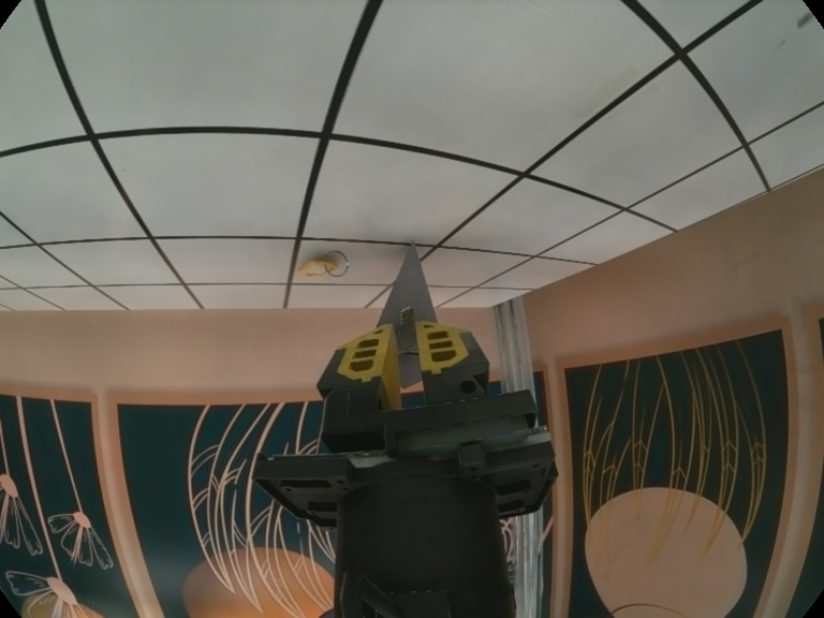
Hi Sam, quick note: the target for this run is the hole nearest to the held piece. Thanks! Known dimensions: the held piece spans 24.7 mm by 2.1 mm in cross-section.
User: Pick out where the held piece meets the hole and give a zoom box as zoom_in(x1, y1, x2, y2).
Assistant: zoom_in(350, 290, 470, 410)
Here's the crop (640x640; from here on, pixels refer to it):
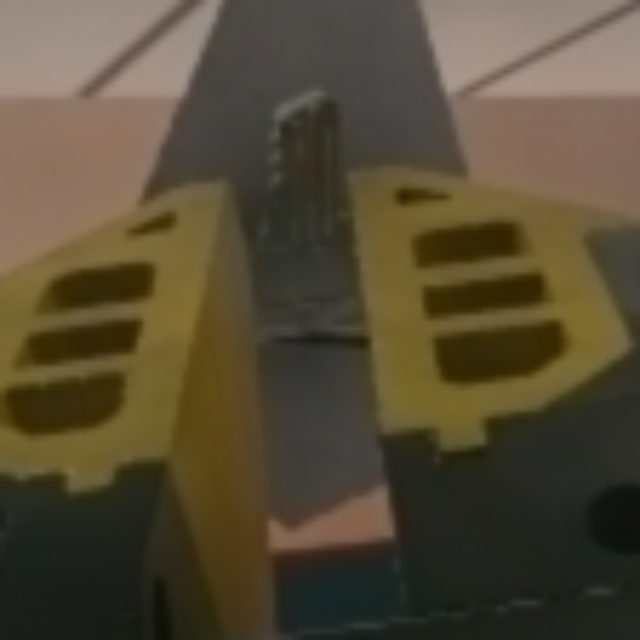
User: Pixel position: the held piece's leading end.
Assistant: (305, 326)
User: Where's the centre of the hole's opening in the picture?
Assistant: (304, 326)
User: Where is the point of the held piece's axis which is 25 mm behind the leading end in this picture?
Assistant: (303, 230)
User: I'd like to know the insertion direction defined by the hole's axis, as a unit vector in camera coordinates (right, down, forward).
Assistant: [-0.03, 0.21, 0.98]
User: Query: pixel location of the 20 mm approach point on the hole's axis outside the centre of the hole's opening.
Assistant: (306, 310)
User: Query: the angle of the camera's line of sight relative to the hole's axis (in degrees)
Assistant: 5
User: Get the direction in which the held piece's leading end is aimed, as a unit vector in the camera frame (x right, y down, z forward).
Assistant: [-0.01, 0.51, 0.86]
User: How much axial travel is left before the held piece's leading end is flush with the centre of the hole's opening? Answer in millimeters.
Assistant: Unclear when looking along the axis: roughly 0 to 12 mm. A look from the side would settle it.
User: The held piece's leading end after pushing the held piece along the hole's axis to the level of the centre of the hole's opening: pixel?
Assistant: (304, 330)
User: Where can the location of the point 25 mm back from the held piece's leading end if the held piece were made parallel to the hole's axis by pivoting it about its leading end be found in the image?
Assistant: (308, 305)
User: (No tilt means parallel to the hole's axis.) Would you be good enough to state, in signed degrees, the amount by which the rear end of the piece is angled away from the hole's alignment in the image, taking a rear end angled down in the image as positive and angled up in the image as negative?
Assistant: -19°
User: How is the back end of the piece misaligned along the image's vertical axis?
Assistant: Tilted up
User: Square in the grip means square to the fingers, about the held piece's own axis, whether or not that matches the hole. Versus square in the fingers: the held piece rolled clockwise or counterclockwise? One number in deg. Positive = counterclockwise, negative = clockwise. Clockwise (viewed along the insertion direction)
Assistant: 5
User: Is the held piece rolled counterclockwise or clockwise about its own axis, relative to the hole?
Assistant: counterclockwise
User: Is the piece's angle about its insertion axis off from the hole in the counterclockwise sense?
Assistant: Yes.
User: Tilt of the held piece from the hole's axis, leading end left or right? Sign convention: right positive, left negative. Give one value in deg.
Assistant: 1
